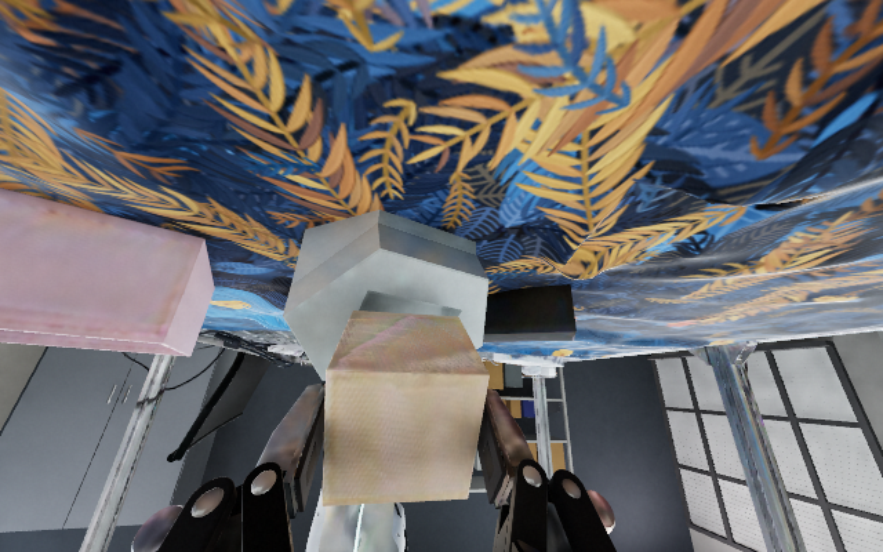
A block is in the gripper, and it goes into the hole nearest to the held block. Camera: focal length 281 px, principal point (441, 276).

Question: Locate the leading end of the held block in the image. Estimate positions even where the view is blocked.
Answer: (402, 361)
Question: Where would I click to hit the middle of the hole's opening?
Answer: (399, 334)
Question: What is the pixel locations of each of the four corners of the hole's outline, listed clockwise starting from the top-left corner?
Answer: (367, 290), (462, 310), (421, 366), (336, 358)
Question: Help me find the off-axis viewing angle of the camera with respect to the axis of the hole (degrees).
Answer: 52 deg
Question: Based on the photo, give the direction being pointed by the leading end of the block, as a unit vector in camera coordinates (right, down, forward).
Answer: [-0.14, -0.24, 0.96]
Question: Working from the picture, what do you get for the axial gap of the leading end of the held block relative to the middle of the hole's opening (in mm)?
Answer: 19.8 mm
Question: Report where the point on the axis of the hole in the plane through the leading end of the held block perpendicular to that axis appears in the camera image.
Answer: (402, 361)
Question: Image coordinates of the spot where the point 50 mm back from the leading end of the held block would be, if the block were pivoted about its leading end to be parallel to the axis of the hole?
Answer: (415, 456)
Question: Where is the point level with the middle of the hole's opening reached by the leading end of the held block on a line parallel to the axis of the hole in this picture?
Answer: (399, 334)
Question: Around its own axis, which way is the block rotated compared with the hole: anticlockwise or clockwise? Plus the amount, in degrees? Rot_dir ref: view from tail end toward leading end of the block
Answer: anticlockwise, 16 deg
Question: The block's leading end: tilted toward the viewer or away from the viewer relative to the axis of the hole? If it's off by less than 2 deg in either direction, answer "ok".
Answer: away
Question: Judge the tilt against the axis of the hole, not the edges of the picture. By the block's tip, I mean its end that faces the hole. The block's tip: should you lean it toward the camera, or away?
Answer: toward
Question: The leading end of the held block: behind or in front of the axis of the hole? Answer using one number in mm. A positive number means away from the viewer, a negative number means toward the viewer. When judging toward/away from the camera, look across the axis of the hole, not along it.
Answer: +0.2
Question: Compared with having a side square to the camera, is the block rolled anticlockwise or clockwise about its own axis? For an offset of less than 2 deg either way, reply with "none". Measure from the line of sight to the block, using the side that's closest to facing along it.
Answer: clockwise
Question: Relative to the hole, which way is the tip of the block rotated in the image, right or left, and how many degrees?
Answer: Right, 3 degrees
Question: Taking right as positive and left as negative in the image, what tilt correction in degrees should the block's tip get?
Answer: -3°
